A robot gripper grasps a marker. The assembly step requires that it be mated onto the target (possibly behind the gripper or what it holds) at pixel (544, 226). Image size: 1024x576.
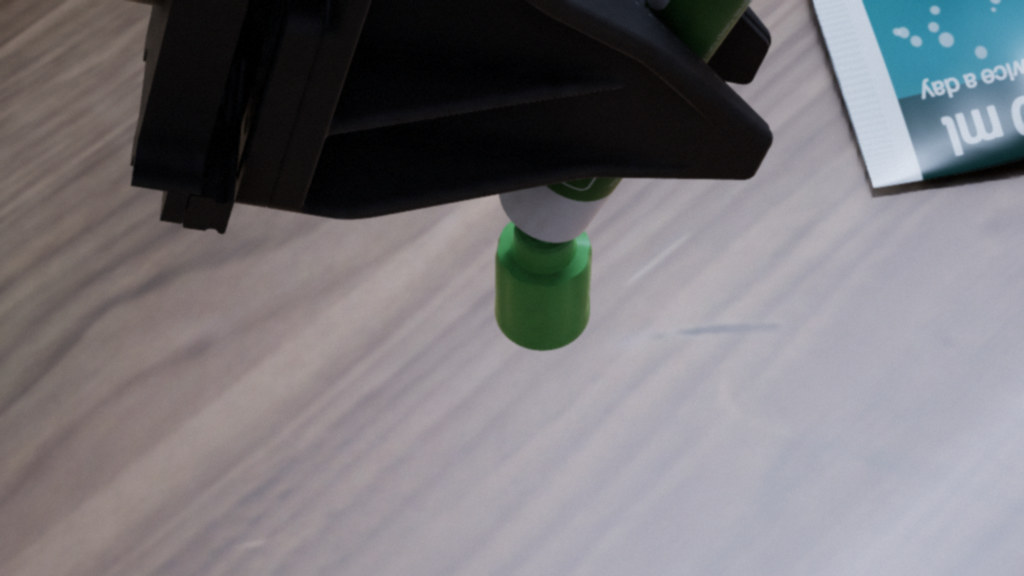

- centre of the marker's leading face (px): (544, 201)
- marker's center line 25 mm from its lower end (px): (598, 122)
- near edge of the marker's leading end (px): (543, 243)
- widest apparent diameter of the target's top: 61 px
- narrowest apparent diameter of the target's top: 50 px
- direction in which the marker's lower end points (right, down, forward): [-0.35, 0.50, 0.79]
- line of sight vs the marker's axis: 40°
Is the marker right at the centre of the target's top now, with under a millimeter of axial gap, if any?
no
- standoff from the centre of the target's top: 7.7 mm
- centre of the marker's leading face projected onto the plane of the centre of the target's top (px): (543, 227)
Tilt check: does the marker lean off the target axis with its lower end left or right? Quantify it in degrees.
20° left
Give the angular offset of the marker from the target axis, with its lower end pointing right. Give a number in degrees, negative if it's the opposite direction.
-20
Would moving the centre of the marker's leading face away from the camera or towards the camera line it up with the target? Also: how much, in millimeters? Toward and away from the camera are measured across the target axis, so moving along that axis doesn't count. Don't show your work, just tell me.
0.0 mm
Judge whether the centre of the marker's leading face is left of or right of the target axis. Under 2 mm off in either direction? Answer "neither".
neither
